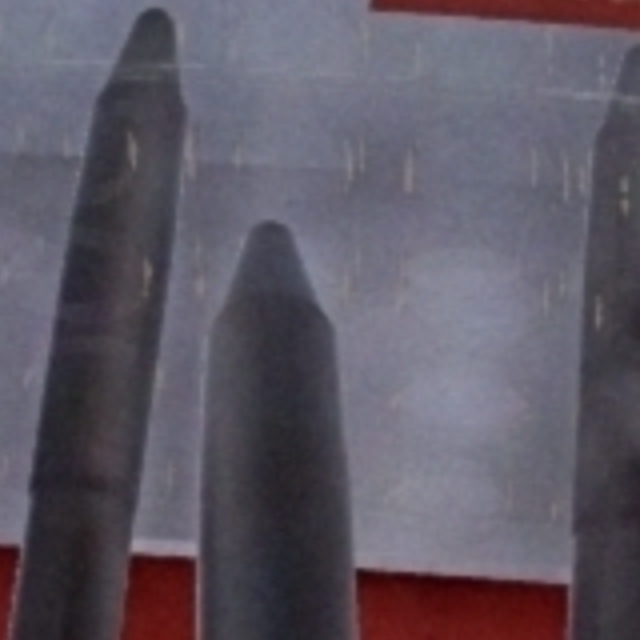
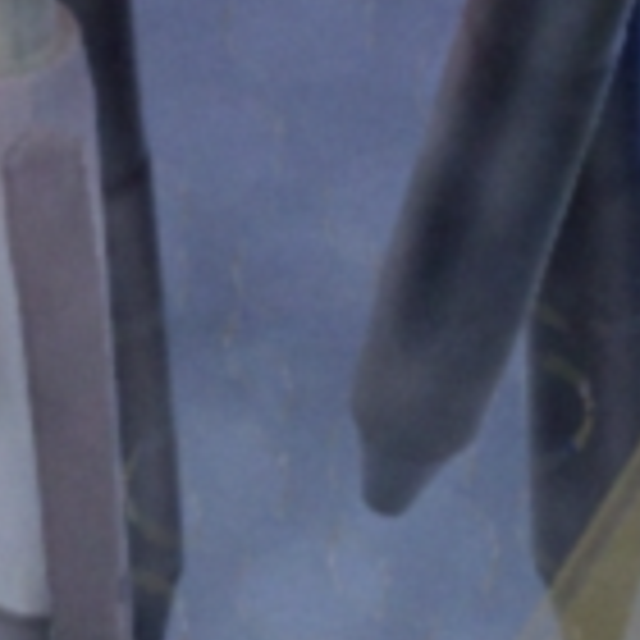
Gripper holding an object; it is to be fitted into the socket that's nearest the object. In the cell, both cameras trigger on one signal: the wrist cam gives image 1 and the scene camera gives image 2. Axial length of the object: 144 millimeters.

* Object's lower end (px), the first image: (269, 231)
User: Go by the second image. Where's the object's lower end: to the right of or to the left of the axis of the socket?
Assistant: Left
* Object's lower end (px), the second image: (384, 502)
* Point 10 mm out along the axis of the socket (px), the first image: (257, 274)
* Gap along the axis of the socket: 4.0 mm
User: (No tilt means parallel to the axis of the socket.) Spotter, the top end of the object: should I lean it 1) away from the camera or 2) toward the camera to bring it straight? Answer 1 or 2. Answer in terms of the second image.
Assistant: 1
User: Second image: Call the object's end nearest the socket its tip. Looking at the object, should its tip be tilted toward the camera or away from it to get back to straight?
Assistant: toward
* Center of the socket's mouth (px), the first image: (268, 172)
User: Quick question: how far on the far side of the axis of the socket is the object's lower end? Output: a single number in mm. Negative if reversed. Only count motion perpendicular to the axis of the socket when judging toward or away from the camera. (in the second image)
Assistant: 0.7
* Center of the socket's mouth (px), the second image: (414, 547)
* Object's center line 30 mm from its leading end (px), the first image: (274, 508)
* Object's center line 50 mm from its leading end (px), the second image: (520, 94)
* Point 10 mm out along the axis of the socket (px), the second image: (417, 453)
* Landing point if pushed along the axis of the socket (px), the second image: (383, 539)
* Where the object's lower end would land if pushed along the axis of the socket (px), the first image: (273, 191)
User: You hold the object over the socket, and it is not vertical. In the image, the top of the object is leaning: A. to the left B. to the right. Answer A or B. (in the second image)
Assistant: B
